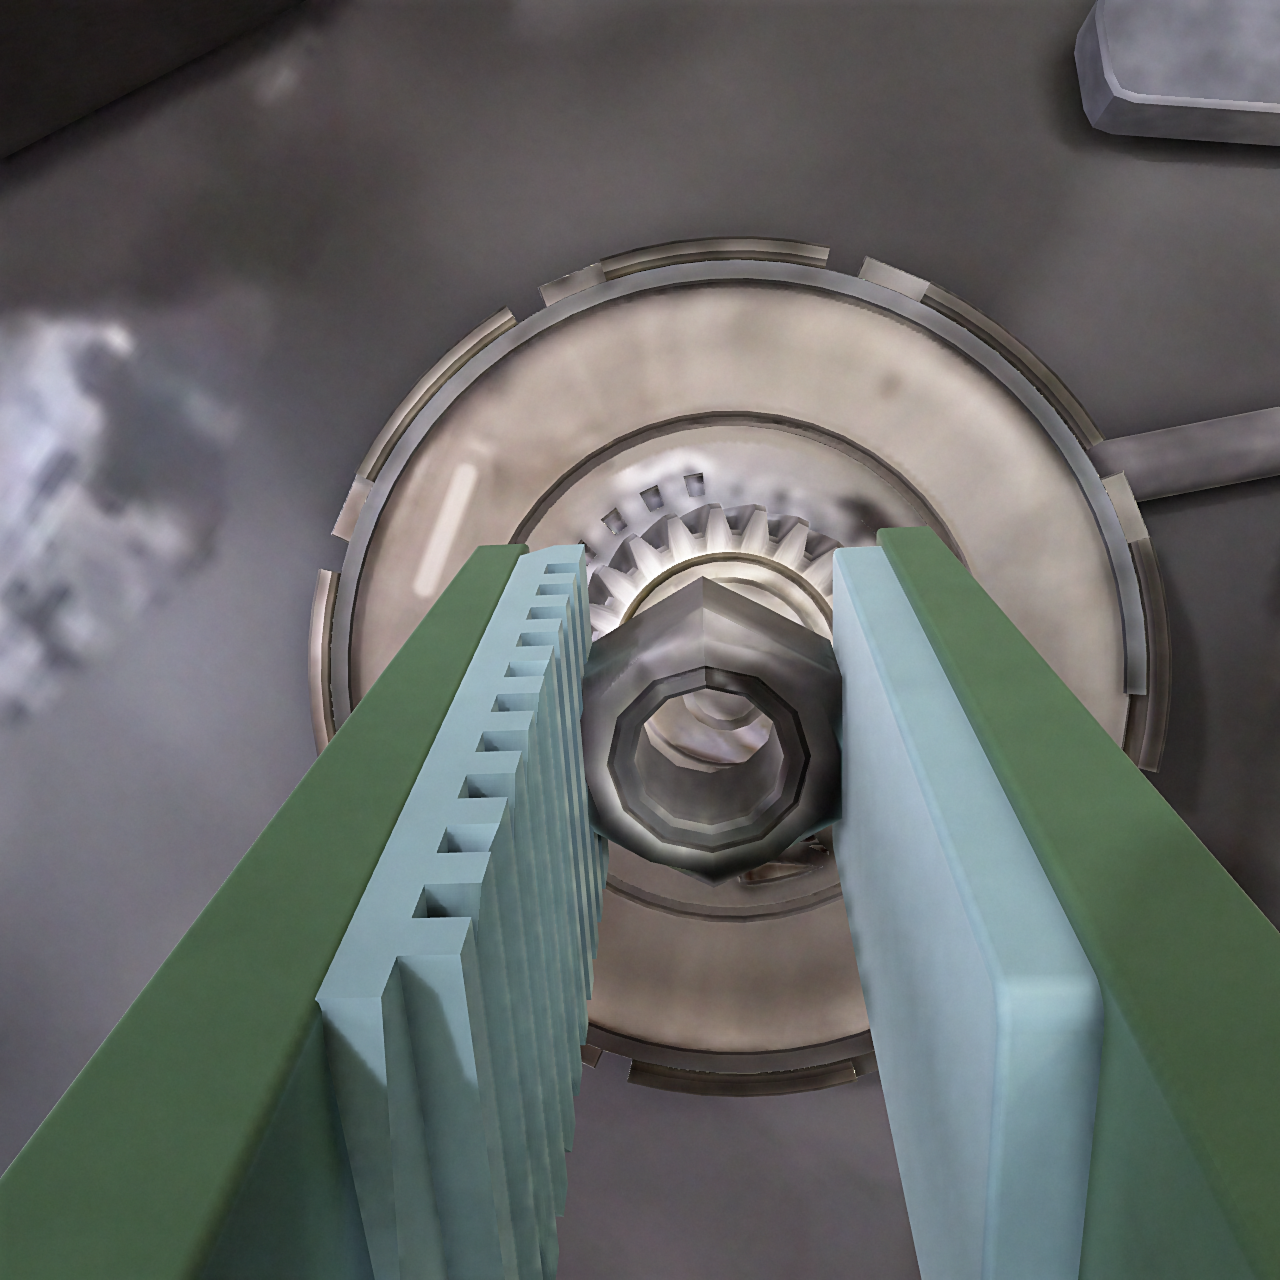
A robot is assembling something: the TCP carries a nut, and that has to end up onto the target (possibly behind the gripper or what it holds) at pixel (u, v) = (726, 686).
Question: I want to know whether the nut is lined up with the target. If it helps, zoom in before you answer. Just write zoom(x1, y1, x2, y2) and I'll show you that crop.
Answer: zoom(480, 450, 910, 880)
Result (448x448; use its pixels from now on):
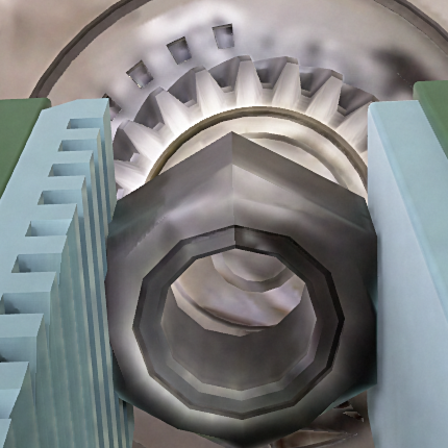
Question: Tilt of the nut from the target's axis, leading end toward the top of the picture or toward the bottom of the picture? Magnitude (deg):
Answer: Up, 18°
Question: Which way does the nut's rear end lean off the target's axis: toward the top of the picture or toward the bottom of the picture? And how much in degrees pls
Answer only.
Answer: Down, 18°
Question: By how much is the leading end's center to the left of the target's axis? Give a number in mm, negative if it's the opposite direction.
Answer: 1
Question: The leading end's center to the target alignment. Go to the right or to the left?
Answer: Right
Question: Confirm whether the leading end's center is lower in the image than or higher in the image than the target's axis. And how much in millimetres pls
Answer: 0 mm
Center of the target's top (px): (256, 246)
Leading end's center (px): (237, 271)
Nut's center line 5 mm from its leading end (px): (237, 302)
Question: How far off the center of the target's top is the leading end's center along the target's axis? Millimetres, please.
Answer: Unclear when looking along the axis: roughly 32 to 45 mm. A look from the side would settle it.
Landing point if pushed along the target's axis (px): (244, 246)
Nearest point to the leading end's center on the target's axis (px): (254, 271)
